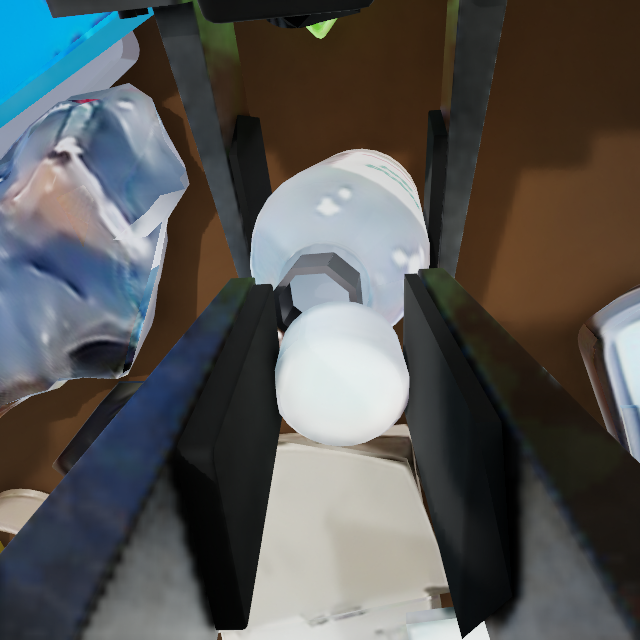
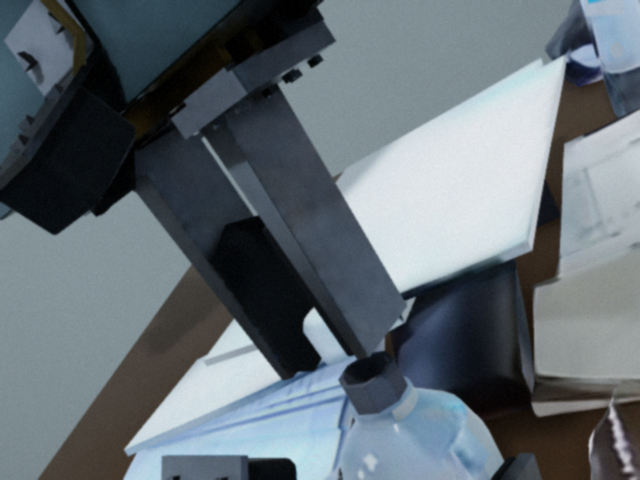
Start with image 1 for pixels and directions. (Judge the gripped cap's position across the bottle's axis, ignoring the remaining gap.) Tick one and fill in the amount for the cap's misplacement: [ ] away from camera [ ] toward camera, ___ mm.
Away from camera, 5 mm
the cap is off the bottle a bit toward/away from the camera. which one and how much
away, 5 mm
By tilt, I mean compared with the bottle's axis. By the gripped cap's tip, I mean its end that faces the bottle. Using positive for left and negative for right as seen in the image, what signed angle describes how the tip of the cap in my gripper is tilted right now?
7°
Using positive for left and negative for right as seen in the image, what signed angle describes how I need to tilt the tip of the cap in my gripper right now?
-7°
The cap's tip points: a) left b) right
a
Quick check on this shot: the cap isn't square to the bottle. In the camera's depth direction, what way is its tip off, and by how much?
Away from the camera, 3°
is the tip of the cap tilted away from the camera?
yes
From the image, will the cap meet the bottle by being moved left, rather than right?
Yes
